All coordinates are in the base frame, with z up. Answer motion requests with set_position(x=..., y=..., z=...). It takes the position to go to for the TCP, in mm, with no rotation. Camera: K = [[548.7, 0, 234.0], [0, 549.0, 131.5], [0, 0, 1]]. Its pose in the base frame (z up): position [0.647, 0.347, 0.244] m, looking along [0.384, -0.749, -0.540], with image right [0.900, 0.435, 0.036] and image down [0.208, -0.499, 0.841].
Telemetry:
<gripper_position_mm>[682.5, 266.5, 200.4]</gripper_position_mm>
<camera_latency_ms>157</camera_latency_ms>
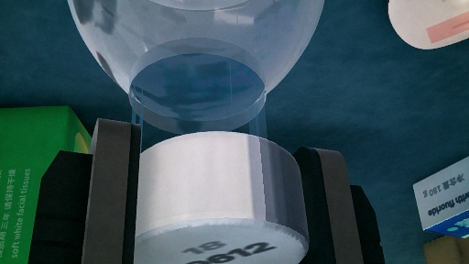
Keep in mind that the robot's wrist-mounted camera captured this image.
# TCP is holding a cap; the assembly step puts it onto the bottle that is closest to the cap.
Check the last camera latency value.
157 ms
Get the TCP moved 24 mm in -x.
set_position(x=658.5, y=266.5, z=200.4)
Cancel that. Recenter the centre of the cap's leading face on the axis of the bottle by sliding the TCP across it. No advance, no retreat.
set_position(x=679.3, y=267.1, z=200.4)
